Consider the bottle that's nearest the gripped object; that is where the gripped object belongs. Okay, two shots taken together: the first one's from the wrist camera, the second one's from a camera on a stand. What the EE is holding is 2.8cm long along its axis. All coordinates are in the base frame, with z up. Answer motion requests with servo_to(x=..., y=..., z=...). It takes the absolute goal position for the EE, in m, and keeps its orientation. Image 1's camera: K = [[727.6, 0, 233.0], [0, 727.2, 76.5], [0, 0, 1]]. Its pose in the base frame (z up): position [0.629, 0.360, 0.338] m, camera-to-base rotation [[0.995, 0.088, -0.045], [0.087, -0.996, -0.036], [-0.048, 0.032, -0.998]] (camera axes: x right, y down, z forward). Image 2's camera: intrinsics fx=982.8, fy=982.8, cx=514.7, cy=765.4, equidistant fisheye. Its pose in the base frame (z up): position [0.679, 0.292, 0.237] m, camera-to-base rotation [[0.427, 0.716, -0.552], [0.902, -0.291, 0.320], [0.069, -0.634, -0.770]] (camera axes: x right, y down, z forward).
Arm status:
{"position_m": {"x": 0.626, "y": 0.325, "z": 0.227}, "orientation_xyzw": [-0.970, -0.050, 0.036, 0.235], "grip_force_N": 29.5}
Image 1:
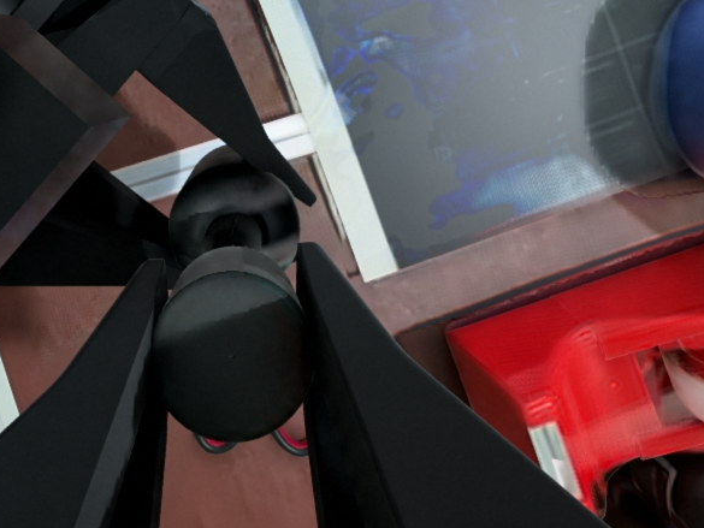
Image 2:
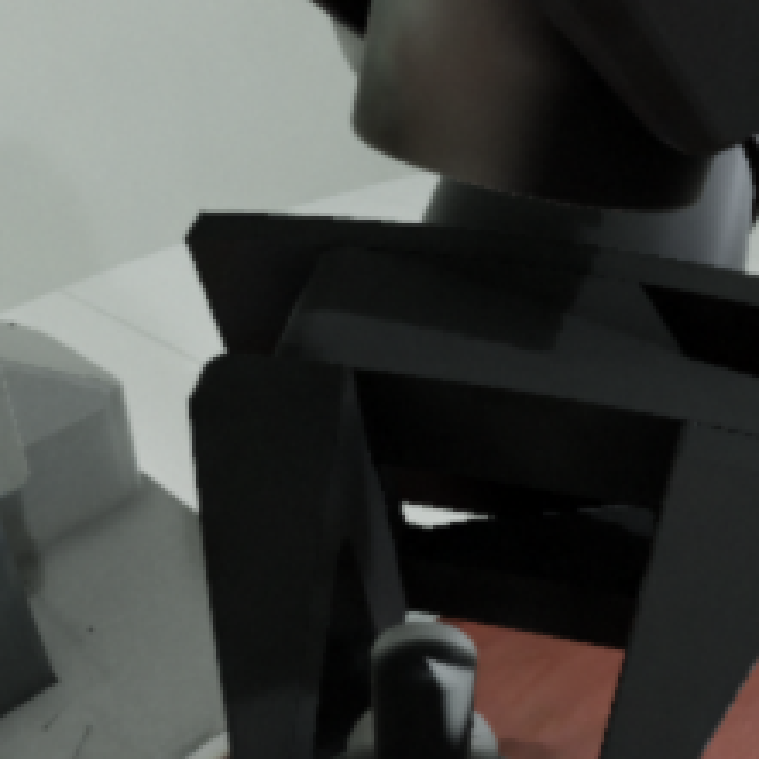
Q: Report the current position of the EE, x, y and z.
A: {"x": 0.626, "y": 0.325, "z": 0.227}

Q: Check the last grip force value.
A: 29.5 N

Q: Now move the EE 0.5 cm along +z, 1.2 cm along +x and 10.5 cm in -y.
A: servo_to(x=0.638, y=0.220, z=0.232)

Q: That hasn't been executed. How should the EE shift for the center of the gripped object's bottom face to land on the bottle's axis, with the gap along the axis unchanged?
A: servo_to(x=0.623, y=0.320, z=0.227)
